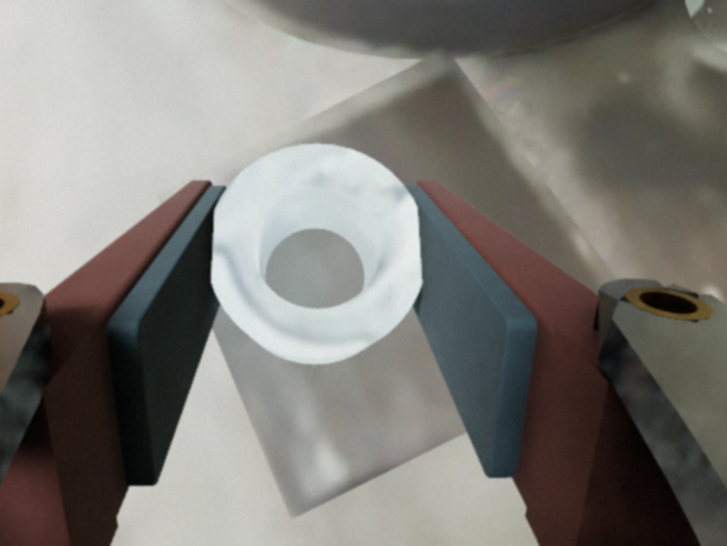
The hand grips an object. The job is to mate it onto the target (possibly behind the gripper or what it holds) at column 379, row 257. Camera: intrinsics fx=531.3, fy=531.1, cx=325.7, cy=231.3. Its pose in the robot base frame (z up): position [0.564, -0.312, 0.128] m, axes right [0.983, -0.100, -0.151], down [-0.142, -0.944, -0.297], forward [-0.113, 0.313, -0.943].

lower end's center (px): (314, 275)
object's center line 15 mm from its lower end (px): (316, 260)
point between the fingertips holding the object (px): (315, 231)
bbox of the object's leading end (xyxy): [229, 195, 400, 363]
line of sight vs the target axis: 14.8 degrees
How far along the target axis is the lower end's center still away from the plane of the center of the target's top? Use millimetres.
Hard to tell from nearly end-on: about 1 to 14 mm. A side view would settle it.
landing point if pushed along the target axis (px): (319, 282)
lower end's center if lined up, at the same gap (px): (378, 250)
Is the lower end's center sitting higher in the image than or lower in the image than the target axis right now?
lower
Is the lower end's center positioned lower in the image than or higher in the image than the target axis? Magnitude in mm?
5.3 mm lower
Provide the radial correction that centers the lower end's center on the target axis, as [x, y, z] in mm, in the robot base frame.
[14.6, 3.8, 0.0]
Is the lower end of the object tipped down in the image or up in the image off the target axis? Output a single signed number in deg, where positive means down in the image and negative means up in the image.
-1.5
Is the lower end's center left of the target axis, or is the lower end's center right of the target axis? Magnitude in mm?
14.1 mm left
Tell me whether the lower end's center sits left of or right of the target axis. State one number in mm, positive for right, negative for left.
-14.1
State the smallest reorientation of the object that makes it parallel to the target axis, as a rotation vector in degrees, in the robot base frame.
[-3, -11, 0]
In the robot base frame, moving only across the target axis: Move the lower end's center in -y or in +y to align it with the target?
+y
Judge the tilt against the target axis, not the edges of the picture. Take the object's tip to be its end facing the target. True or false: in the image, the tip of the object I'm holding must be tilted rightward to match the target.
True
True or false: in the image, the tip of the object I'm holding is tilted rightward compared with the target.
False
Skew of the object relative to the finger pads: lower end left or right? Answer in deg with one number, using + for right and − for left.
-0.1
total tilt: 10.9 degrees
